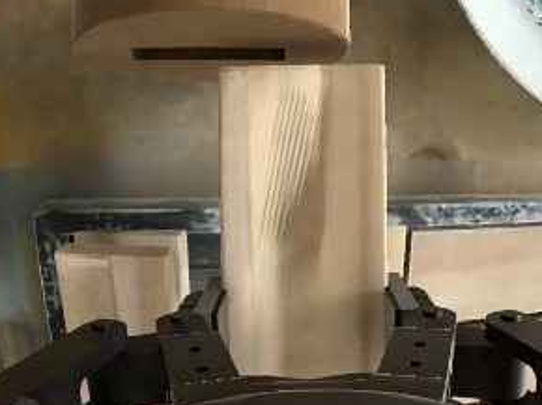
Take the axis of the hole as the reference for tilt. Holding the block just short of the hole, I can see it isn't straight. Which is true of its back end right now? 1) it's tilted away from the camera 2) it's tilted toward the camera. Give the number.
1
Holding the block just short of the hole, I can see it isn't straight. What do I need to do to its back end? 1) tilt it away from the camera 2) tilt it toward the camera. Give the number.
2
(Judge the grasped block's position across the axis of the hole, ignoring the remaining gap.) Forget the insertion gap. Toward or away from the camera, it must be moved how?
Away from the camera
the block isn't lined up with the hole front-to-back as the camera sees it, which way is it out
forward, toward the camera
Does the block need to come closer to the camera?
No.
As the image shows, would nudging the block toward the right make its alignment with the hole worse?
Yes
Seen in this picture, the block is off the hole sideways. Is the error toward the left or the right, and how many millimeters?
Toward the right, 28 mm
